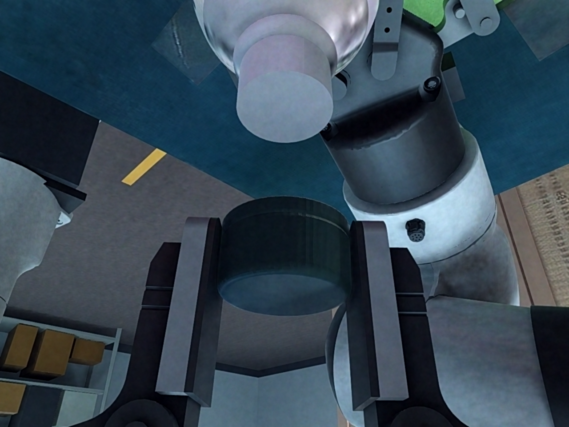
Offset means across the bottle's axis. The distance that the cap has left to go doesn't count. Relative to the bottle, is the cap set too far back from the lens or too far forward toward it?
Too far back from the lens, 6.7 mm.

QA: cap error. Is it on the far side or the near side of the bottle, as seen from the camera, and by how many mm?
Far side, 6.7 mm
